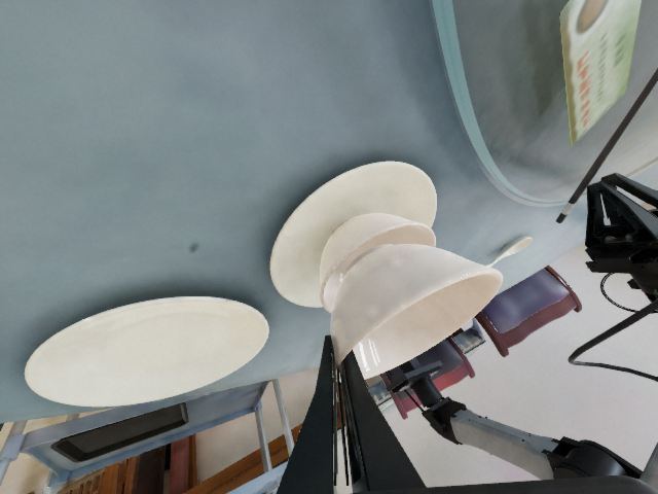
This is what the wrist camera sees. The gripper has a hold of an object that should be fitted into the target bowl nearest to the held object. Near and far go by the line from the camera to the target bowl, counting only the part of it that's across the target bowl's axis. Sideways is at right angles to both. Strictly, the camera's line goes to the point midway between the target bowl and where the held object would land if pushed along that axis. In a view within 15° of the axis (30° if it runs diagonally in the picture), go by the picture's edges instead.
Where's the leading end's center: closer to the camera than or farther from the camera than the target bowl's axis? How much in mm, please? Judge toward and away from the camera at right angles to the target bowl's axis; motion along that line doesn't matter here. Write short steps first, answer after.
Leading end at [372, 269], target bowl at [380, 276]
Gap along the axis ≈ 5.0 mm
Pushed straight in, it lands at [368, 264]
Its miss has a component of 16.4 px closer to the camera
Scale that way ≈ 0.6 px/mm
Offset = 16.4 / 0.6 = 27.3 mm
Final answer: closer, 27.3 mm
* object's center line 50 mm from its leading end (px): [413, 328]
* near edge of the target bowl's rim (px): [359, 246]
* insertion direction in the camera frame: [-0.40, -0.65, 0.65]
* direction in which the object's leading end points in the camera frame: [-0.38, -0.66, 0.65]
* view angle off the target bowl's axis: 63 degrees
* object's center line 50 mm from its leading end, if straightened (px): [415, 327]
